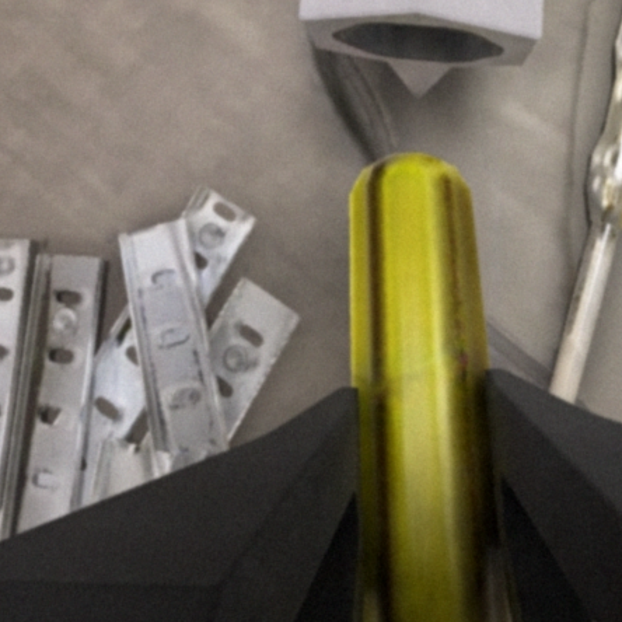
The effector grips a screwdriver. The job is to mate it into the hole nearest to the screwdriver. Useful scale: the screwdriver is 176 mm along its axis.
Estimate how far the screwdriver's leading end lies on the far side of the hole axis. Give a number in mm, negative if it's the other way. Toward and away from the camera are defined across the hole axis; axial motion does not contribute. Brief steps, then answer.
Leading end at [406, 158], hole at [417, 44]
Gap along the axis ≈ 19.4 mm
Pushed straight in, it lands at [415, 43]
Its miss has a component of 0.8 px to the near side
Scale that way ≈ 1.24 px/mm
Offset = 0.8 / 1.24 = 0.6 mm
Answer: -0.6
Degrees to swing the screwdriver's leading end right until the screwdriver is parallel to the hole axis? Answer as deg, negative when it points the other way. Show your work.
Leading end at [406, 158]
50 mm back along its center line: [432, 523]
If it were straight, that would be at [379, 503]
The difference has a component of 52.3 px right
At about 7.23 px/mm, that's 52.3 / 7.23 = 7.2 mm
Its back end leans asin(7.2 / 50) = 8° that way, so its leading end points left
Answer: 8
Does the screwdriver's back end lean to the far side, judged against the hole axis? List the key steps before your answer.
If it were straight, the screwdriver would be seen about 86° from end-on
It's seen about 74° from end-on
Its back end leans 86 - 74 = 12° to the near side, so its leading end points to the far side
Answer: No
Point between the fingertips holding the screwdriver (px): [423, 425]
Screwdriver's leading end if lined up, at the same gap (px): [408, 159]
